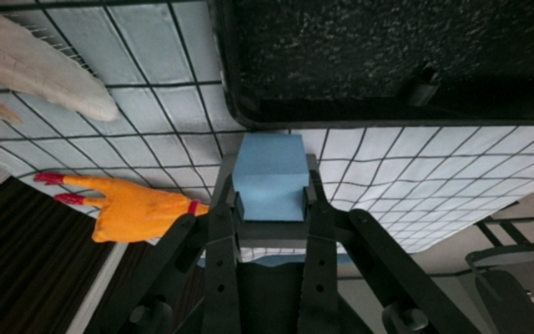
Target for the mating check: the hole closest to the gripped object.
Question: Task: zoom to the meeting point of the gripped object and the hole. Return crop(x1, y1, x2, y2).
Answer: crop(200, 120, 350, 270)
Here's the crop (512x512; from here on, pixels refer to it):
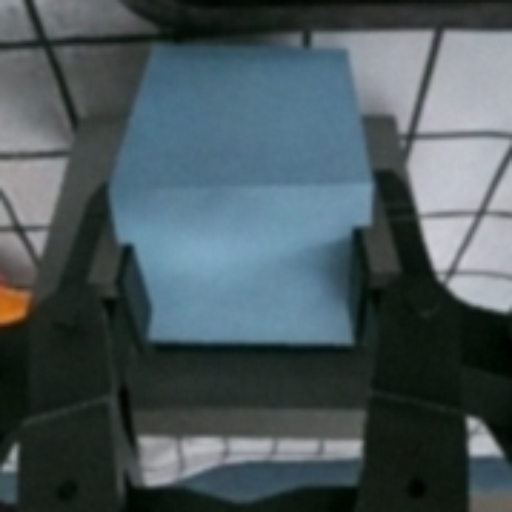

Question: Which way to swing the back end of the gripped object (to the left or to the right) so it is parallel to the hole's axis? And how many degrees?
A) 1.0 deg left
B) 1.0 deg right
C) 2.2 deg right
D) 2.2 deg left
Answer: C

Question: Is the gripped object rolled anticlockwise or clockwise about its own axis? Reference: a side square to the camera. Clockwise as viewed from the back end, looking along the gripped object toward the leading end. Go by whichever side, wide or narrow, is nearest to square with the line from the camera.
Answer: clockwise

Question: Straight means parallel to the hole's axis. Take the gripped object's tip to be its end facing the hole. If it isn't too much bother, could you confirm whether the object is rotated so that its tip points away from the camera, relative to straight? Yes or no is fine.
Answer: No

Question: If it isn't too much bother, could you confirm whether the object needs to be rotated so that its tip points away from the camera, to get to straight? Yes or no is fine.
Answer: Yes

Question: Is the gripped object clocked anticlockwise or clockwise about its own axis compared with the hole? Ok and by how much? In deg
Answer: clockwise, 1.4 deg

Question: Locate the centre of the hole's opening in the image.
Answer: (251, 258)

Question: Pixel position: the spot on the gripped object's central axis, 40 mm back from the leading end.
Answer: (245, 132)

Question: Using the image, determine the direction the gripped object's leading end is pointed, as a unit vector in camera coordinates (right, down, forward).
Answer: [0.06, 0.76, 0.65]

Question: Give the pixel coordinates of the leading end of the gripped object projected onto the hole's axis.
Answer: (251, 246)

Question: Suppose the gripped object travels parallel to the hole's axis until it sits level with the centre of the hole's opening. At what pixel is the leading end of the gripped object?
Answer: (250, 267)
